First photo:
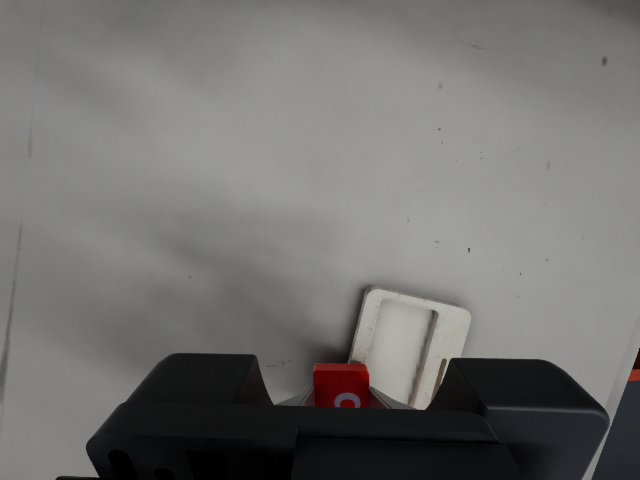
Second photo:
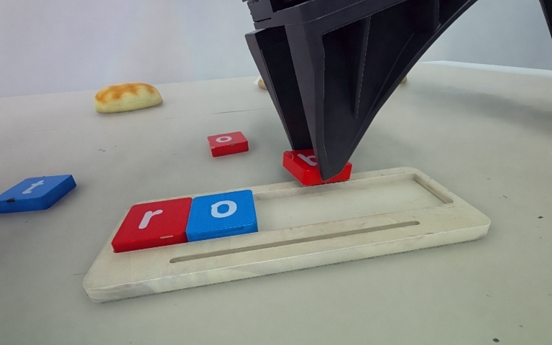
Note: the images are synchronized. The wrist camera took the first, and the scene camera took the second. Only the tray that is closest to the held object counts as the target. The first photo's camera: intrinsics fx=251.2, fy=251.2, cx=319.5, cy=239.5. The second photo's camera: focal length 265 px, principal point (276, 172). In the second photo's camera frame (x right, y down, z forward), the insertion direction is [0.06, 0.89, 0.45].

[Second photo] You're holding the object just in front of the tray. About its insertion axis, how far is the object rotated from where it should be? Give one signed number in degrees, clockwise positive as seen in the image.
-14°

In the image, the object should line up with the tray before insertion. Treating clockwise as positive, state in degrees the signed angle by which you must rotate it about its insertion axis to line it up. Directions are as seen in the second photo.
+14°

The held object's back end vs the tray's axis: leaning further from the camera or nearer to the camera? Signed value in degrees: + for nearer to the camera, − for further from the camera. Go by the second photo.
-4

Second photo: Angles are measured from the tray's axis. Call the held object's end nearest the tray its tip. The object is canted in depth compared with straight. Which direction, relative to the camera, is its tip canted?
Toward the camera

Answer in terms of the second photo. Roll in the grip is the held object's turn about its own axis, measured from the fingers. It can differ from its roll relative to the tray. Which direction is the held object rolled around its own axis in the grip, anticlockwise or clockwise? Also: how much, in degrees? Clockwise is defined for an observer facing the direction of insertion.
1° anticlockwise

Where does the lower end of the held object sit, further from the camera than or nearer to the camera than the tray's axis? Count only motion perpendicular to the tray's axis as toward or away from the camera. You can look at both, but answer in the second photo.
Further

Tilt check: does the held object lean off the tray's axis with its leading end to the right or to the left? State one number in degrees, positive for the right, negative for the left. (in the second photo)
-6

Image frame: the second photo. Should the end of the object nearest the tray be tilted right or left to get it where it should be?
right
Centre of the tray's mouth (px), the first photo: (388, 386)
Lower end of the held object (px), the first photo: (341, 390)
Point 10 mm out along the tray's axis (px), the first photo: (392, 398)
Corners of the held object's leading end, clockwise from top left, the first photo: (314, 363), (367, 363), (368, 418), (315, 417)
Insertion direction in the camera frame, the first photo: [0.06, -0.08, 0.99]
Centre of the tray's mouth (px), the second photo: (343, 198)
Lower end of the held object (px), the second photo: (314, 171)
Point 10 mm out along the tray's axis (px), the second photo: (344, 181)
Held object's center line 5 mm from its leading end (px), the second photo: (315, 164)
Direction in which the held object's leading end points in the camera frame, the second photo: [-0.05, 0.91, 0.41]
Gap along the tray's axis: 3 mm
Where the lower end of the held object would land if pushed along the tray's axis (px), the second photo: (314, 176)
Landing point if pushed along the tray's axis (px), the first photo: (341, 386)
